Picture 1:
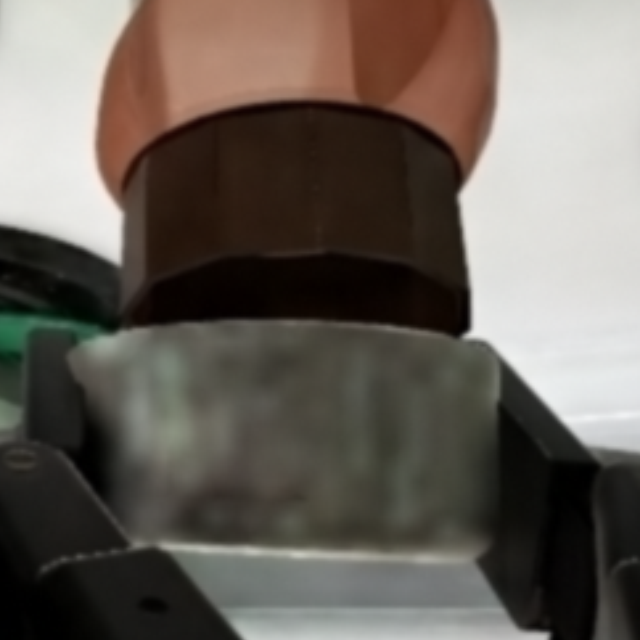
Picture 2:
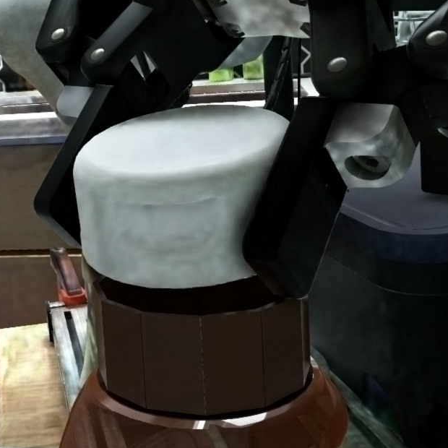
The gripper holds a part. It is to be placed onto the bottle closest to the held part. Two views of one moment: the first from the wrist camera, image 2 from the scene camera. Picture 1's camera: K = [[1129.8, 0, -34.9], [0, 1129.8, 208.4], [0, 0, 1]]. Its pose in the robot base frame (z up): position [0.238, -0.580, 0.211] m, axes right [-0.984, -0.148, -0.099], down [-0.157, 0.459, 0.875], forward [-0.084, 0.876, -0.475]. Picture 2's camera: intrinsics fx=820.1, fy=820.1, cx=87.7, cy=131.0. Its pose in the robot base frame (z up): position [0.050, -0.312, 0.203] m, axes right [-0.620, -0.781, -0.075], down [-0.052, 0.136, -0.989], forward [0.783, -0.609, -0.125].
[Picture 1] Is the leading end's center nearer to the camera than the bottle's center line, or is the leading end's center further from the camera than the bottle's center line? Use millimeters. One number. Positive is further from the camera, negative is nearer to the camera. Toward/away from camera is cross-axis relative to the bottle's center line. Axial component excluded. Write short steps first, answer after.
Picture 1: leading end at (272, 362), bottle at (292, 323)
Picture 2: leading end at (196, 231), bottle at (198, 279)
Let g be the gap along the axis, d the offset away from picture 1's camera, and s the offset to the right in picture 1
s ≈ -2.8 mm
In picture 1 it looks 5.1 mm out along the axis: 0.92 g + 0.4 d = 5.1
In picture 2 it looks 11.0 mm out along the axis: 0.95 g - 0.28 d - 0.11 s = 11.0
Solving: g = 8.9 mm, d = -7.8 mm
So: -7.8
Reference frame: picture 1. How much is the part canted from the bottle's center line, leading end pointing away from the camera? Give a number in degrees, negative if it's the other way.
-12
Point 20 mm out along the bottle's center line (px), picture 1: (297, 462)
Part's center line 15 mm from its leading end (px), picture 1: (275, 478)
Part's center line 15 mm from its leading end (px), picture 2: (187, 172)
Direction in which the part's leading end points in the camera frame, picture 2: [0.18, 0.94, 0.29]
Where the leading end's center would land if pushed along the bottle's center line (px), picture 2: (199, 268)
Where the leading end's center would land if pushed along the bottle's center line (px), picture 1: (270, 300)
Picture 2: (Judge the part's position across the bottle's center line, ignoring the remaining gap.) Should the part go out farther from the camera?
No
